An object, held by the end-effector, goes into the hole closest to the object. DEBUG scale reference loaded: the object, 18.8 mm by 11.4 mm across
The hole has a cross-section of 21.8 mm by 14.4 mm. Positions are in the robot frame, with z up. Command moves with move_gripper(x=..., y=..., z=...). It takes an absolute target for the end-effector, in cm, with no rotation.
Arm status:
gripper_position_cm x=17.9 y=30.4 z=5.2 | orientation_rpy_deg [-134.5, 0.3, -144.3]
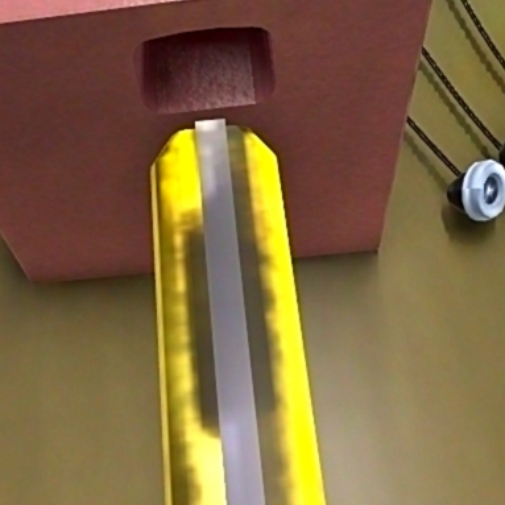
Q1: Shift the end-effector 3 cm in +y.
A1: move_gripper(x=17.9, y=33.4, z=5.2)
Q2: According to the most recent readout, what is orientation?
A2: [-134.5, 0.3, -144.3]
